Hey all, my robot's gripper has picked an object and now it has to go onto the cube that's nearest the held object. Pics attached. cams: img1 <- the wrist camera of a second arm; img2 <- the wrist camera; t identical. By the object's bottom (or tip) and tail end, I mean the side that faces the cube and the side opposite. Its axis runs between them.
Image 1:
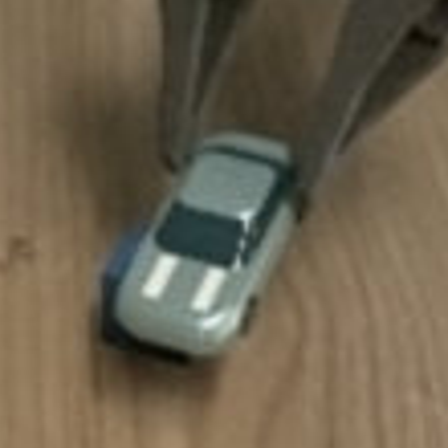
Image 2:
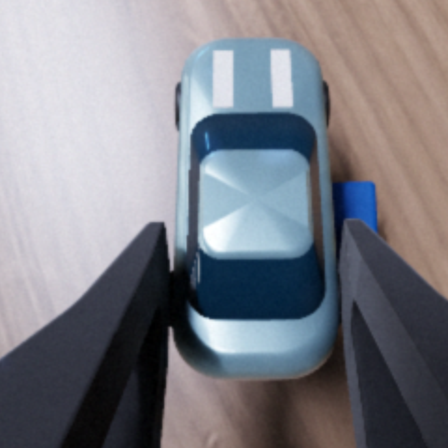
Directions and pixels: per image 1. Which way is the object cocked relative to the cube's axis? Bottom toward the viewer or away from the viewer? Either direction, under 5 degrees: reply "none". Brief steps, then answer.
If it were straight, the object would be seen about 54° from end-on
It's seen about 42° from end-on
Its tail end leans 54 - 42 = 12° toward the viewer, so its bottom points away from the viewer
So: Away

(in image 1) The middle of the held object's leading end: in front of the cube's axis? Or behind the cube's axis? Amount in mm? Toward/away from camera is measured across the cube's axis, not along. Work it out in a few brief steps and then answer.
Bottom at (217, 255), cube at (164, 258)
Gap along the axis ≈ 9.6 mm
Pushed straight on, it lands at (214, 285)
Its miss has a component of 21.8 px toward the viewer
Scale that way ≈ 2.21 px/mm
Offset = 21.8 / 2.21 = 9.9 mm
So: 9.9 mm in front

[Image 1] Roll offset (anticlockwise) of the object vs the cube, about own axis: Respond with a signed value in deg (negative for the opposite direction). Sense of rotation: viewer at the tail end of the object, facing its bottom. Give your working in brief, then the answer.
Across its bottom, its midline runs from (156, 239) to (279, 273)
Matched to the cube, that would run from (156, 240) to (279, 273)
So it's rolled about 1° clockwise
So: -1

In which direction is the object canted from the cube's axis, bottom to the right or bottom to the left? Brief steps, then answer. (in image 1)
Bottom at (217, 255)
20 mm back along its center line: (216, 202)
If it were straight, that would be at (223, 192)
The difference has a component of 6.5 px to the left
At about 4.22 px/mm, that's 6.5 / 4.22 = 1.5 mm
Its tail end leans asin(1.5 / 20) = 4° that way, so its bottom points to the right
So: Right
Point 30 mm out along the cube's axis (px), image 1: (171, 164)
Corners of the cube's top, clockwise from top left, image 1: (135, 221), (228, 246), (195, 297), (99, 271)
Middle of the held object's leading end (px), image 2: (253, 207)
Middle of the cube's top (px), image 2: (323, 237)
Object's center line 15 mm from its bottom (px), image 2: (254, 177)
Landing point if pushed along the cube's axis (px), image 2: (253, 214)
